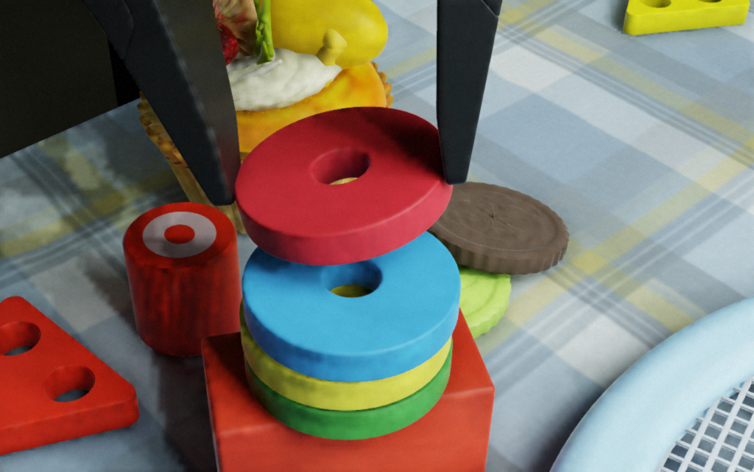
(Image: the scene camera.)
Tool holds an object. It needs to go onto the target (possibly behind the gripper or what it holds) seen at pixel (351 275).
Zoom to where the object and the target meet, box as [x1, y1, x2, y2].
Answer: [130, 12, 590, 472]
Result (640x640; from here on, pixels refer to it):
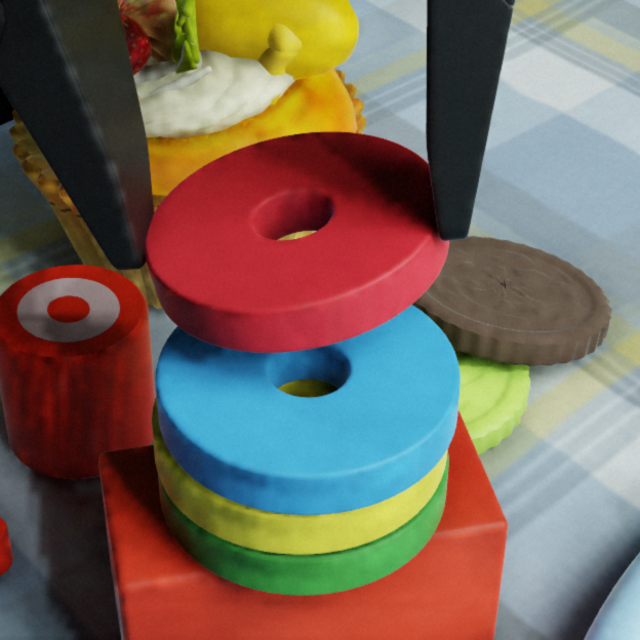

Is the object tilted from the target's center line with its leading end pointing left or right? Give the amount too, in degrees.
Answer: right, 10.6 deg

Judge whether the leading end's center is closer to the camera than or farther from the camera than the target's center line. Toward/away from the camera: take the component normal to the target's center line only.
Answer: farther

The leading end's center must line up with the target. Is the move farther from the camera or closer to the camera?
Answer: closer
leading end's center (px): (302,256)
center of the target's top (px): (308,367)
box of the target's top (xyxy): [155, 274, 461, 476]
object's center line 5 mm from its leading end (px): (295,229)
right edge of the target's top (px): (461,367)
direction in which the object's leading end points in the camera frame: [0.17, 0.77, 0.62]
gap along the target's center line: 9.5 mm
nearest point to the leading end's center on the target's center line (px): (308,315)
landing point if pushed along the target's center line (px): (302,307)
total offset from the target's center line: 13.9 mm
